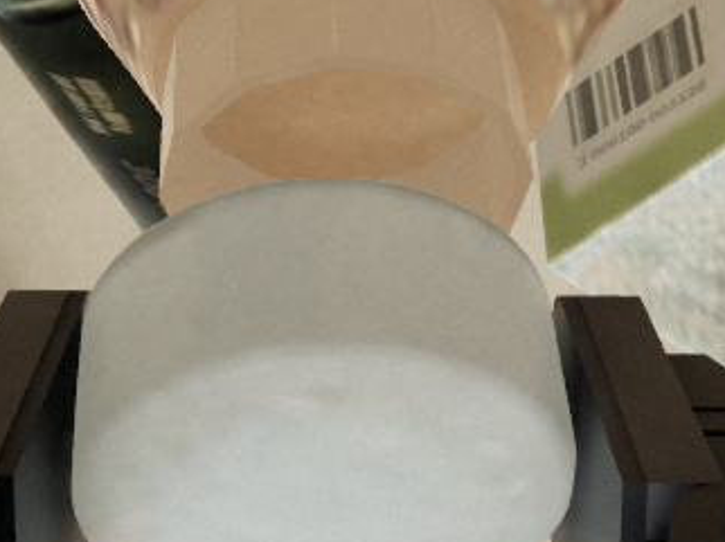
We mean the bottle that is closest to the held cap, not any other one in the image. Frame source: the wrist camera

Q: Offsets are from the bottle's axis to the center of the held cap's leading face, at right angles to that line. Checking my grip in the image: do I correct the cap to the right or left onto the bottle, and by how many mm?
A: Right, 3.0 mm
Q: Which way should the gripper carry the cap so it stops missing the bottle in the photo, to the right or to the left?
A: It should carry it to the right.
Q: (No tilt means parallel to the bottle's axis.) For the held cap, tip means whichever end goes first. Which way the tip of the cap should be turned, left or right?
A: It should be turned to the right.
